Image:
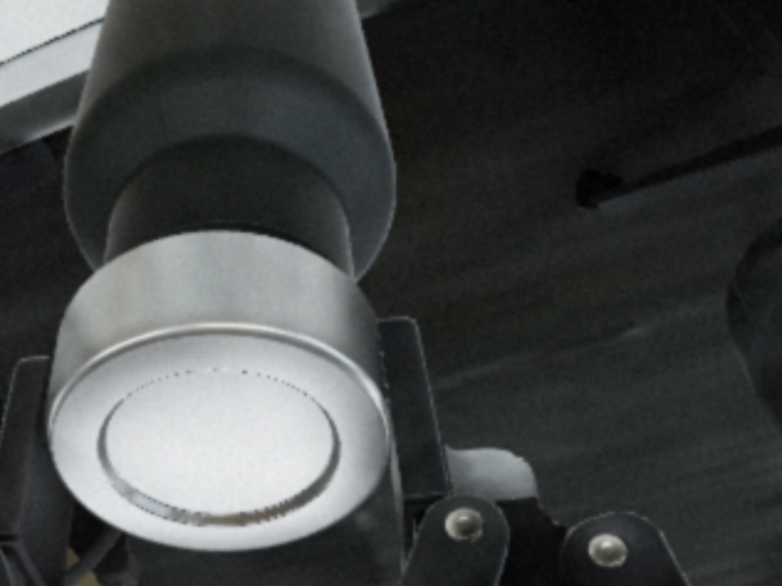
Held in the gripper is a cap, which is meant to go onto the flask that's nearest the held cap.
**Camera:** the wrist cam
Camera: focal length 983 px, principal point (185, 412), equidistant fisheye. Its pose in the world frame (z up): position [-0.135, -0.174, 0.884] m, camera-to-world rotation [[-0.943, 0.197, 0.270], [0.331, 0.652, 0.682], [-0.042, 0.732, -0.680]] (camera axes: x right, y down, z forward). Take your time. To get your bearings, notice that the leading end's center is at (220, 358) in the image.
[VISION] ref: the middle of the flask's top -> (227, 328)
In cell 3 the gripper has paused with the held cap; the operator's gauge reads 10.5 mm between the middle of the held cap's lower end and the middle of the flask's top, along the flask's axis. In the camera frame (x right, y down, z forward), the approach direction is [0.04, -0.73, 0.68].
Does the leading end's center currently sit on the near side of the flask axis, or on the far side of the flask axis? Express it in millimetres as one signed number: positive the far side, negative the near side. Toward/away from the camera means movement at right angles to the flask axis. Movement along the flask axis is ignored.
-2.4
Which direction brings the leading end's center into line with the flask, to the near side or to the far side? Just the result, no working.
Far side
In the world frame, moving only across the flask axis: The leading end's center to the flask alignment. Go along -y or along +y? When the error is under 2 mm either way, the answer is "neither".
+y
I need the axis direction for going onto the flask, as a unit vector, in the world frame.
[0.00, 0.00, -1.00]
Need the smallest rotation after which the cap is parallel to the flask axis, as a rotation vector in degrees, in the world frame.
[1, 0, 0]
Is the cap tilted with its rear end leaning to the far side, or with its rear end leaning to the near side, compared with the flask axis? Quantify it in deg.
Far side, 1°
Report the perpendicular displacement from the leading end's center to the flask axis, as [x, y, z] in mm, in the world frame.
[-0.3, 2.6, 0.0]
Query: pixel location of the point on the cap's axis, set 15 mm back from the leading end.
(219, 423)
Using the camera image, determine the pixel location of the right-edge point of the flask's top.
(360, 331)
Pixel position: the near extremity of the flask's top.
(229, 219)
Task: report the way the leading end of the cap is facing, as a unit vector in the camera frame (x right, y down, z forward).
[0.03, -0.74, 0.67]
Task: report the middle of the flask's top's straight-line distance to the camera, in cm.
18.0 cm
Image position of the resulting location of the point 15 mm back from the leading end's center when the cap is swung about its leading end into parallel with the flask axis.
(219, 422)
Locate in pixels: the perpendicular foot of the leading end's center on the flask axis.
(226, 368)
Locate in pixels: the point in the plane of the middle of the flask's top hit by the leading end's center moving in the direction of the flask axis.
(221, 318)
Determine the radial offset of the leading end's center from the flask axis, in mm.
2.6 mm
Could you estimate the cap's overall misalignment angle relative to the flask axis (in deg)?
1°
